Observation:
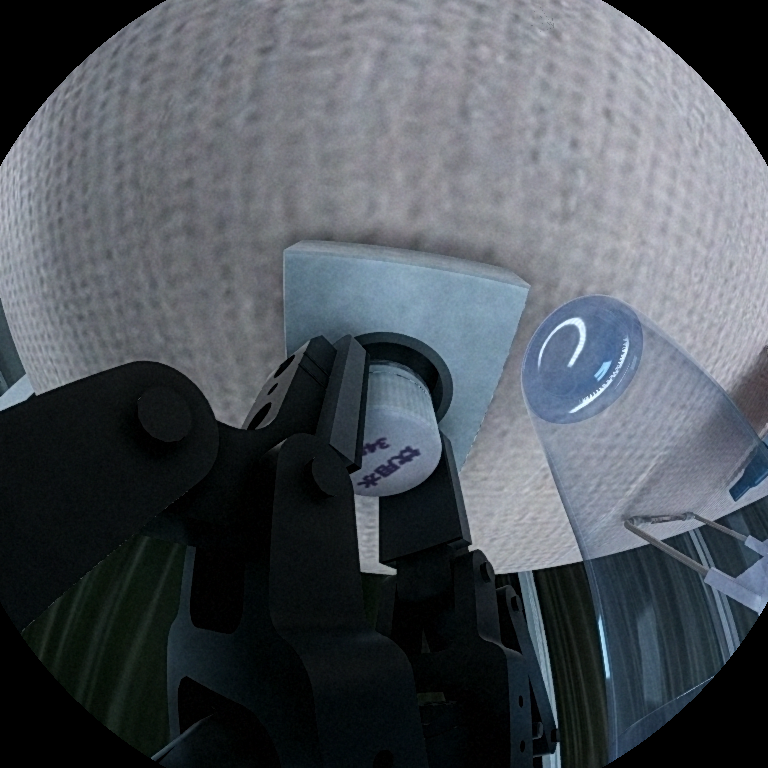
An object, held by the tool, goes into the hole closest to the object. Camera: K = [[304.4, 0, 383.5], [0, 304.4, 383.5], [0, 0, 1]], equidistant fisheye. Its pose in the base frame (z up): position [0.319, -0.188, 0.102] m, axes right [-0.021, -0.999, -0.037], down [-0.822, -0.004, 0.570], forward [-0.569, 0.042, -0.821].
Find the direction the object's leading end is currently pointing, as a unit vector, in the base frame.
[-0.03, 0.09, -1.00]
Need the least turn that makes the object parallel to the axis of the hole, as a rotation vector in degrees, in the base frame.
[-5, -2, 0]
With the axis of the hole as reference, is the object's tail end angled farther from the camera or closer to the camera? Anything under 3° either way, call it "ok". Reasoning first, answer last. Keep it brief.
Leading end at (375, 409)
10 mm back along its center line: (376, 433)
If it were straight, that would be at (373, 434)
The difference has a component of 1.1 px closer to the camera
At about 2.84 px/mm, that's 1.1 / 2.84 = 0.4 mm
Its tail end leans asin(0.4 / 10) = 2° that way, so its leading end points farther from the camera
=> ok
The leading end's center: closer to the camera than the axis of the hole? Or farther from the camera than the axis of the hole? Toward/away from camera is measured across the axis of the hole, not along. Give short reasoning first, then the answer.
Leading end at (375, 409), hole at (384, 395)
Gap along the axis ≈ 3.9 mm
Pushed straight in, it lands at (376, 400)
Its miss has a component of 6.1 px farther from the camera
Scale that way ≈ 2.79 px/mm
Offset = 6.1 / 2.79 = 2.2 mm
=> Farther
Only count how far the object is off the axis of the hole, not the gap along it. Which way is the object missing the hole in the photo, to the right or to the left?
It's missing it to the left.
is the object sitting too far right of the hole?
no
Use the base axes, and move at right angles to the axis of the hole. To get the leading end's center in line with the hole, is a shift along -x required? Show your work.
Move right ≈ 2.1 mm, along [-0.09, -1.00, 0.00]
Move farther from the camera ≈ -2.2 mm, along [-1.00, 0.09, 0.00]
x: 2.1 × -0.09 + -2.2 × -1.0 = 2.0 mm
=> No
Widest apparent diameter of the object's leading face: 113 px
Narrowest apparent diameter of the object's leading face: 90 px
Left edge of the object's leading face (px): (318, 407)
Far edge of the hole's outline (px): (380, 437)
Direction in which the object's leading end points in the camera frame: [-0.05, -0.54, 0.84]
